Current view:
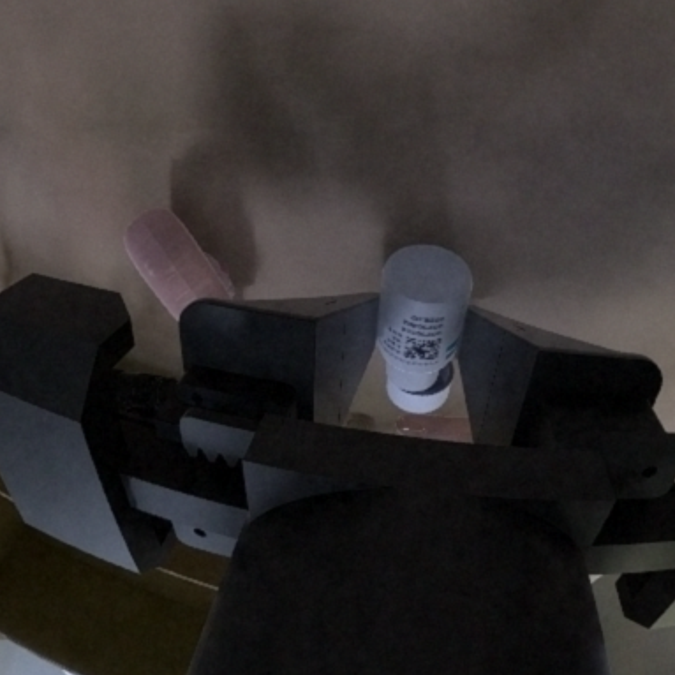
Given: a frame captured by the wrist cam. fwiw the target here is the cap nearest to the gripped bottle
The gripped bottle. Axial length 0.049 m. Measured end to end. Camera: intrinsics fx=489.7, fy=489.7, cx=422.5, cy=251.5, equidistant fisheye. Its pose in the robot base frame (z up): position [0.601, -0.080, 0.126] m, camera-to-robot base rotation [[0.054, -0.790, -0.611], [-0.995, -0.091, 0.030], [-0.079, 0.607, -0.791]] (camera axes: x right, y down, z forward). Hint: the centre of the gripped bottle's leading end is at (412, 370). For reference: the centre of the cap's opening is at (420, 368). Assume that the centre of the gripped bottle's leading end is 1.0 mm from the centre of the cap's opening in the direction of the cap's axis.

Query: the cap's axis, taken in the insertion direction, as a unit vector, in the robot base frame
[-1.00, 0.04, 0.00]

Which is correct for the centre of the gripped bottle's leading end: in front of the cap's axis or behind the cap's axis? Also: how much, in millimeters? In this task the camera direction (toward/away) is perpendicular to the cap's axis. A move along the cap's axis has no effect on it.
2.1 mm in front

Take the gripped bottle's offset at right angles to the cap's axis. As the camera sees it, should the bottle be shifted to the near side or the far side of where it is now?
the far side

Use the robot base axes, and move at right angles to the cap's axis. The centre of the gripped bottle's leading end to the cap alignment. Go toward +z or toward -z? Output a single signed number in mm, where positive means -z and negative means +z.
+2.0

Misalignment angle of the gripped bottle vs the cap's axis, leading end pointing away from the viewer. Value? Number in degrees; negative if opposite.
+1

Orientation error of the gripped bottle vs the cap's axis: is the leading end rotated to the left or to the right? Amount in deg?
1° left
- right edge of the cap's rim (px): (449, 372)
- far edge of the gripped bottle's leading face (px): (415, 350)
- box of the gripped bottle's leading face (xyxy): [385, 349, 438, 391]
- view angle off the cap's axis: 39°
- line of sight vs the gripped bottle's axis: 37°
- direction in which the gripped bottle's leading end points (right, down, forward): [-0.12, 0.77, 0.63]
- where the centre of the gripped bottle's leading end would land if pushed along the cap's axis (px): (411, 371)
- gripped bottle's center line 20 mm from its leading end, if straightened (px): (417, 333)
